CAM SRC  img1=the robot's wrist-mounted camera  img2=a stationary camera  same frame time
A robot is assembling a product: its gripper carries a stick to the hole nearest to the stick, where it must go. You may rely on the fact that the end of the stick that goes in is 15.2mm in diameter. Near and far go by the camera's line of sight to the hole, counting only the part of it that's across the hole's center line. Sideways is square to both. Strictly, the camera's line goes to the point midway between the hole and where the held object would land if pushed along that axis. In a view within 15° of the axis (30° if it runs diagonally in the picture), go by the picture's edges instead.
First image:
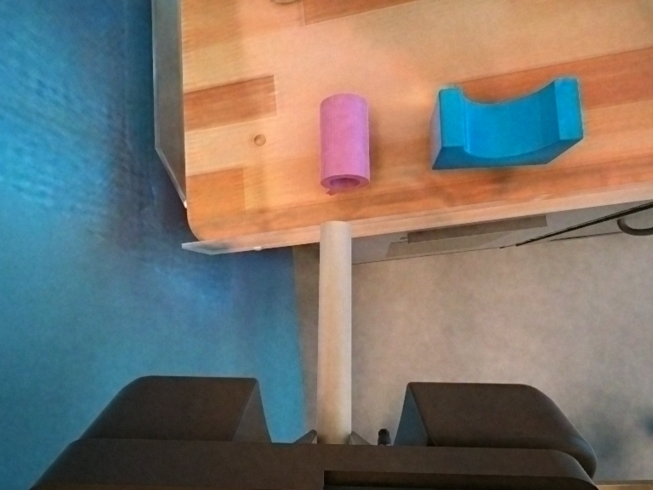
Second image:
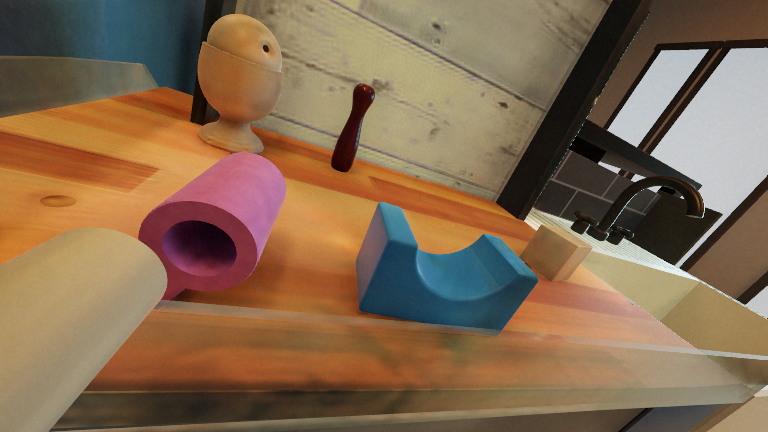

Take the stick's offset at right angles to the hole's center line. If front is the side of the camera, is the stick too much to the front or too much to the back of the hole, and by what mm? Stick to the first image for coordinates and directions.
Too much to the front, 11.2 mm.
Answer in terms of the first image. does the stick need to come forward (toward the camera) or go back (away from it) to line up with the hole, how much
back, 11.2 mm
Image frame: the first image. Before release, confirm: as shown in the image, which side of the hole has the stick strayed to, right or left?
Left
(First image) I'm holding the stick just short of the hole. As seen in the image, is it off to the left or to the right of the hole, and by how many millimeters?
To the left, 4.7 mm
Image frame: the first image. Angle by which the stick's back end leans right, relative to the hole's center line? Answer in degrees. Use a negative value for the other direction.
-1
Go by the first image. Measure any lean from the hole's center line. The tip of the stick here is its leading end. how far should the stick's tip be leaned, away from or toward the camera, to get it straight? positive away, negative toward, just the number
-3°
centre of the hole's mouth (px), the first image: (344, 183)
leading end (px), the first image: (335, 224)
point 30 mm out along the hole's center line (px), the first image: (345, 239)
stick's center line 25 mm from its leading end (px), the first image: (335, 276)
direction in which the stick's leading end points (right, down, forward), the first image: [0.02, -0.98, 0.18]
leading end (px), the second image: (110, 272)
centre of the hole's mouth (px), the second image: (200, 249)
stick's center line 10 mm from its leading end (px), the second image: (46, 323)
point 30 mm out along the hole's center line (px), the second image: (112, 362)
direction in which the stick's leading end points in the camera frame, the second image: [-0.15, -0.39, 0.91]
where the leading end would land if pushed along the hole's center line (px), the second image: (189, 203)
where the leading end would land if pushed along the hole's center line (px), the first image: (335, 175)
